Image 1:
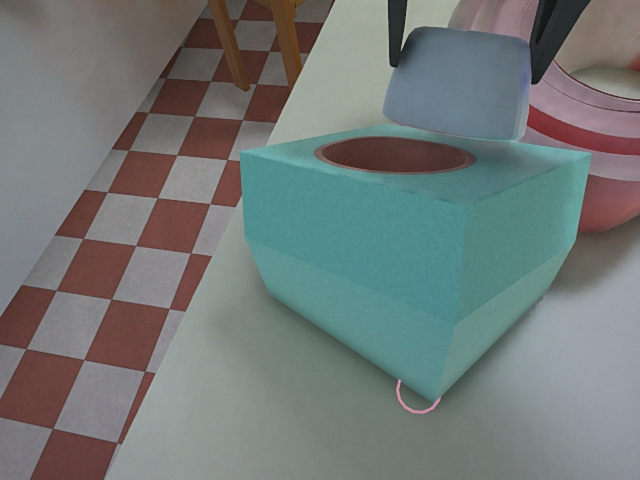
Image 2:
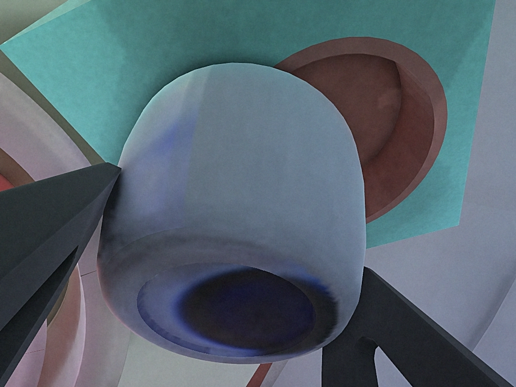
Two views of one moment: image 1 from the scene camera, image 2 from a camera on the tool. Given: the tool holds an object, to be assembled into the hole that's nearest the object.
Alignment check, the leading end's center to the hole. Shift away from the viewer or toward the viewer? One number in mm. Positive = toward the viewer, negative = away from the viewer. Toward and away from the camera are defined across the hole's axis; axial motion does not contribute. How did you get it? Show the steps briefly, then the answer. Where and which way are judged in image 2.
Image 2: leading end at [239, 187], hole at [324, 169]
Image 1: leading end at [449, 125], hole at [393, 152]
Let g be the gap along the axis, d the offset away from image 2's camera, and s the offset to the right in image 2
s ≈ -25.6 mm
In image 2 it looks -3.1 mm out along the axis: 0.68 g + 0.72 d + 0.14 s = -3.1
In image 1 it looks 12.5 mm out along the axis: 0.98 g + 0.15 d - 0.15 s = 12.5
Solving: g = 10.2 mm, d = -9.0 mm
So: -9.0
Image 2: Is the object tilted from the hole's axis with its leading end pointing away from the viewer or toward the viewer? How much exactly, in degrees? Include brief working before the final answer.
Leading end at [239, 187]
30 mm back along its center line: [226, 281]
If it were straight, that would be at [243, 284]
The difference has a component of 5.2 px toward the viewer
At about 2.65 px/mm, that's 5.2 / 2.65 = 2.0 mm
Its back end leans asin(2.0 / 30) = 4° that way, so its leading end points away from the viewer
So: Away, 4 degrees
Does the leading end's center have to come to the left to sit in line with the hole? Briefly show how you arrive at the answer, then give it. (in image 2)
Leading end at [239, 187], hole at [324, 169]
Gap along the axis ≈ 10.3 mm
Pushed straight in, it lands at [238, 164]
Its miss has a component of 82.7 px to the left
Scale that way ≈ 3.23 px/mm
Offset = 82.7 / 3.23 = 25.6 mm
So: No
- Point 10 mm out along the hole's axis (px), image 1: [394, 129]
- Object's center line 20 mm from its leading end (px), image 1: [459, 79]
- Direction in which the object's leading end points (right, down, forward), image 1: [-0.12, 0.93, 0.36]
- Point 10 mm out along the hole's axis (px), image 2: [331, 191]
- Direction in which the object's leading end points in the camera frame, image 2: [0.05, -0.67, 0.75]
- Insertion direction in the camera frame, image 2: [-0.07, -0.69, 0.72]
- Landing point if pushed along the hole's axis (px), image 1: [447, 148]
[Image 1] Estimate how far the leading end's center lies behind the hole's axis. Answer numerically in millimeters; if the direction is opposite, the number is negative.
12.9
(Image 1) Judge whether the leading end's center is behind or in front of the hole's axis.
Behind
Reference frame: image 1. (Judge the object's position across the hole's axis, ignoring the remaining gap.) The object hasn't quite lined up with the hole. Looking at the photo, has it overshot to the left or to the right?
It has overshot to the right.
